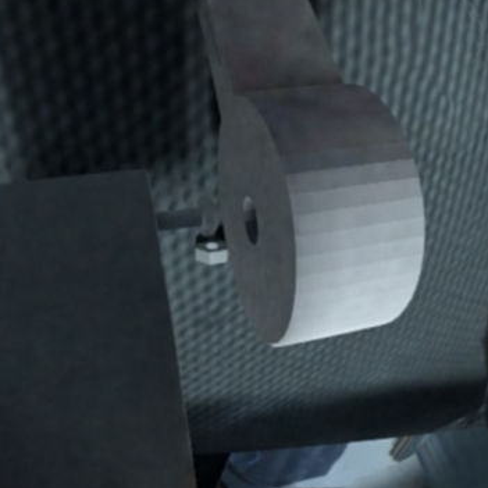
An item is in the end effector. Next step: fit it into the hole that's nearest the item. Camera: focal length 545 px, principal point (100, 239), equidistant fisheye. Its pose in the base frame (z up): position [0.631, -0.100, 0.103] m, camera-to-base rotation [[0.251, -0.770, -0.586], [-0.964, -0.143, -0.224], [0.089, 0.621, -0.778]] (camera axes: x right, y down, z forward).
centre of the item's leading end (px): (217, 214)
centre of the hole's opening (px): (250, 220)
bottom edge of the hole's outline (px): (254, 245)
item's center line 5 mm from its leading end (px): (187, 218)
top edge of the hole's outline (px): (246, 196)
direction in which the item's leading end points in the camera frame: [0.99, -0.12, -0.01]
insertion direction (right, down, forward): [0.99, -0.15, 0.00]
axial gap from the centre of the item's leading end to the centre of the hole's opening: 5 mm
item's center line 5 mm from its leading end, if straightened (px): (187, 218)
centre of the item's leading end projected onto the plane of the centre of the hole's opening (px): (244, 210)
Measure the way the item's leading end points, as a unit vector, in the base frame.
[0.35, -0.94, 0.02]
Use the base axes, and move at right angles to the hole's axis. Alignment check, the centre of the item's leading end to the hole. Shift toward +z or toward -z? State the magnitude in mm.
3 mm +z
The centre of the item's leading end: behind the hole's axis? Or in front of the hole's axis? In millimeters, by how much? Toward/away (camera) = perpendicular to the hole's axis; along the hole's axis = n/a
3 mm behind
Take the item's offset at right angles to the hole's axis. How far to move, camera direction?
3 mm toward the camera.
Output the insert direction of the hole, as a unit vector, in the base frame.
[0.36, -0.93, 0.00]
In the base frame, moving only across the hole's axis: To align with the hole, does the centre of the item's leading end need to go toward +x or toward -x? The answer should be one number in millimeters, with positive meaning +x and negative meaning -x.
0
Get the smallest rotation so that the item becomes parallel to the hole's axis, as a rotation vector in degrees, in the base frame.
[1, 0, 1]
